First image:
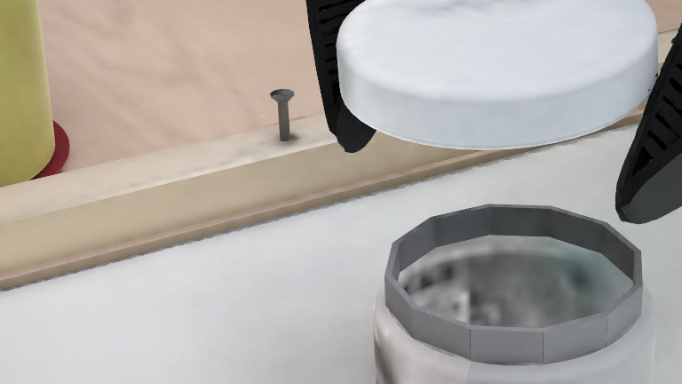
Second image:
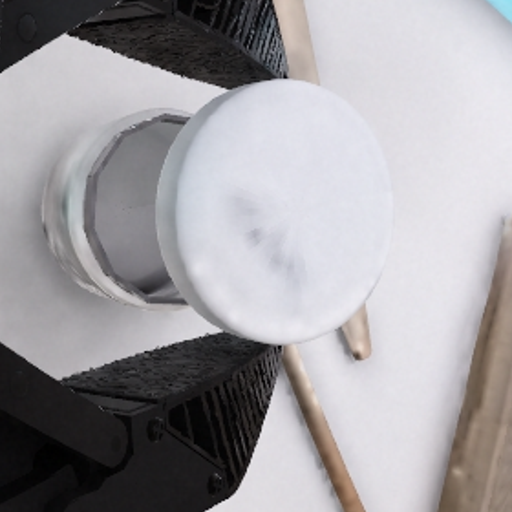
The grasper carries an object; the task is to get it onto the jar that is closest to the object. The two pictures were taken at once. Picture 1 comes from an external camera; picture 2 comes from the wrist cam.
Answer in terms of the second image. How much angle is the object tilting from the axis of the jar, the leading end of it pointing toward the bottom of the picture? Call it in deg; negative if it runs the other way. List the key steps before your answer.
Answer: Leading end at [271, 211]
10 mm back along its center line: [295, 212]
If it were straight, that would be at [292, 211]
The difference has a component of 0.7 px toward the bottom of the picture
At about 4.54 px/mm, that's 0.7 / 4.54 = 0.2 mm
Its back end leans asin(0.2 / 10) = 1° that way, so its leading end points toward the top of the picture
=> -1

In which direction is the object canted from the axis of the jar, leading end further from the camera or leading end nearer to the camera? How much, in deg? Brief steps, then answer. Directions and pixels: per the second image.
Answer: If it were straight, the object would be seen about 28° from end-on
It's seen about 32° from end-on
Its back end leans 32 - 28 = 4° further from the camera, so its leading end points nearer to the camera
=> 4° nearer

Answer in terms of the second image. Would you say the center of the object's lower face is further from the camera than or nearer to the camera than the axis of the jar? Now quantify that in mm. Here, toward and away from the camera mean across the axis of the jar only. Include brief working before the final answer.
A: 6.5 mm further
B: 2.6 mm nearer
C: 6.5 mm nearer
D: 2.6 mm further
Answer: The second image: leading end at [271, 211], jar at [178, 210]
The first image: leading end at [497, 75], jar at [513, 263]
Let g be the gap along the axis, d the offset away from the second image's camera, and s the offset downward in the second image
s ≈ 0.5 mm
In the second image it looks 21.8 mm out along the axis: 0.36 g + 0.93 d = 21.8
In the first image it looks 35.3 mm out along the axis: 0.87 g - 0.44 d + 0.23 s = 35.3
Solving: g = 43.7 mm, d = 6.5 mm
=> A
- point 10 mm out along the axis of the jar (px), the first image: [514, 219]
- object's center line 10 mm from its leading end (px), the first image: [494, 26]
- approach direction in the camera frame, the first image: [0.04, 0.89, 0.45]
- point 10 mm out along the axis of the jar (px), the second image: [192, 210]
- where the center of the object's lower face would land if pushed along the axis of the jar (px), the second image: [200, 211]
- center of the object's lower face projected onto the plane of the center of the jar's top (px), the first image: [496, 276]

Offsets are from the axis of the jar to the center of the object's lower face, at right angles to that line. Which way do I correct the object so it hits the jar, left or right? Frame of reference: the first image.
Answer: right

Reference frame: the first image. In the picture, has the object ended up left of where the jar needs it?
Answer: Yes
